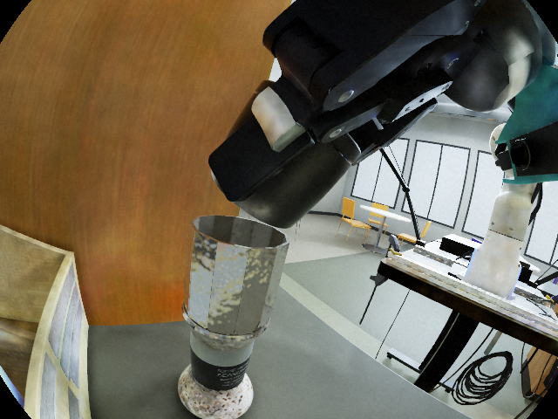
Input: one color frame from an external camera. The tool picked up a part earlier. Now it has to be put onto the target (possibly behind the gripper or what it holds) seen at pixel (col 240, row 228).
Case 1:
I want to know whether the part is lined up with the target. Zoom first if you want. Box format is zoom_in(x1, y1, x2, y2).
zoom_in(150, 110, 320, 280)
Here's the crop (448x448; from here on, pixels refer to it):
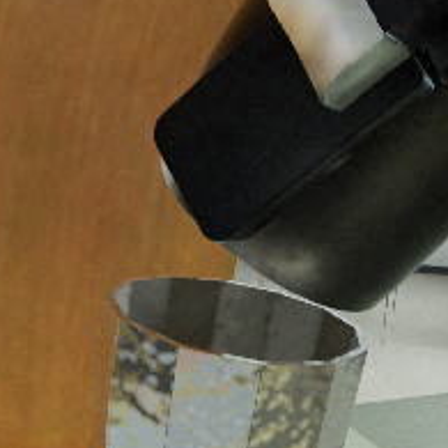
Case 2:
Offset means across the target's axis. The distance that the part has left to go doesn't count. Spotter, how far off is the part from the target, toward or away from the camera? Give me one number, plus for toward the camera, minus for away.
-8 mm
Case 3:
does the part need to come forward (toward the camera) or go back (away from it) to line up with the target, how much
forward, 8 mm
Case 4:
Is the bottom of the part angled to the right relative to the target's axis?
no
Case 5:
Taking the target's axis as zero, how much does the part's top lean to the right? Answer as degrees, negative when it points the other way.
22
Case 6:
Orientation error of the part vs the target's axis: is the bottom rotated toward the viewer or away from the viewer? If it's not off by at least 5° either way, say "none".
away
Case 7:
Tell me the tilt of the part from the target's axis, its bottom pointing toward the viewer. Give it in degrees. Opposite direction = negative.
-12
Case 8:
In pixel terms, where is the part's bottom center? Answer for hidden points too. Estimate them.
(272, 225)
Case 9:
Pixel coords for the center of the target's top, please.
(239, 312)
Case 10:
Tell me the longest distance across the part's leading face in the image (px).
262
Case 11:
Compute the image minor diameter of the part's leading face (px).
85
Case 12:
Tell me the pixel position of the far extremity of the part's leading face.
(286, 193)
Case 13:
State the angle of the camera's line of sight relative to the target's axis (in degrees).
73
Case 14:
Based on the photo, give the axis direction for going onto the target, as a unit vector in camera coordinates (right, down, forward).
[-0.21, 0.96, 0.17]
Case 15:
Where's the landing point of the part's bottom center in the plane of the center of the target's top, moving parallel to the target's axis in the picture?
(256, 304)
